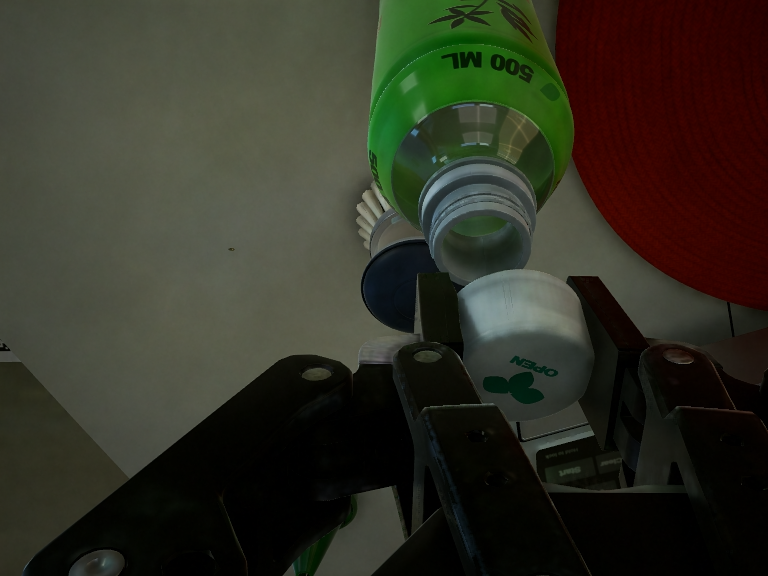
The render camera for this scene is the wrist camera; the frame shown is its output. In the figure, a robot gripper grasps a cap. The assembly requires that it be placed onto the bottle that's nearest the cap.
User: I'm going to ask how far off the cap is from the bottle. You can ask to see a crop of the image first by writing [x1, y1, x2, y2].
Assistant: [290, 130, 670, 510]
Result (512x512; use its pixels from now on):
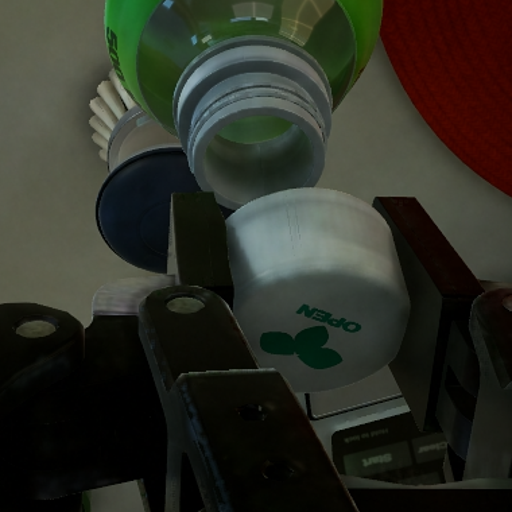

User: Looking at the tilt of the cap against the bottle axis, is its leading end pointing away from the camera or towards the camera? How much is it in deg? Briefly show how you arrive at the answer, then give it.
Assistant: Leading end at [298, 253]
10 mm back along its center line: [306, 300]
If it were straight, that would be at [304, 296]
The difference has a component of 4.0 px away from the camera
At about 4.77 px/mm, that's 4.0 / 4.77 = 0.8 mm
Its tail end leans asin(0.8 / 10) = 5° that way, so its leading end points towards the camera
Answer: 5° towards

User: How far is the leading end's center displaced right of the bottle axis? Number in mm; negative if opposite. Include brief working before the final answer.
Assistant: Leading end at [298, 253], bottle at [258, 162]
Gap along the axis ≈ 35.2 mm
Pushed straight on, it lands at [279, 130]
Its miss has a component of 24.8 px right
Scale that way ≈ 5.35 px/mm
Offset = 24.8 / 5.35 = 4.6 mm
Answer: +4.6

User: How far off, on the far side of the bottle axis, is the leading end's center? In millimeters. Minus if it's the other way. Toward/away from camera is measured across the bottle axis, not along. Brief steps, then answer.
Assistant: Leading end at [298, 253], bottle at [258, 162]
Gap along the axis ≈ 35.2 mm
Pushed straight on, it lands at [279, 130]
Its miss has a component of 28.5 px towards the camera
Scale that way ≈ 4.34 px/mm
Offset = 28.5 / 4.34 = 6.6 mm
Answer: -6.6
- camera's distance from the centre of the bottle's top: 19.9 cm
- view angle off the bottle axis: 36°
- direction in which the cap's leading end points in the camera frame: [-0.01, -0.68, 0.73]
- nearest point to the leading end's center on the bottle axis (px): [273, 287]
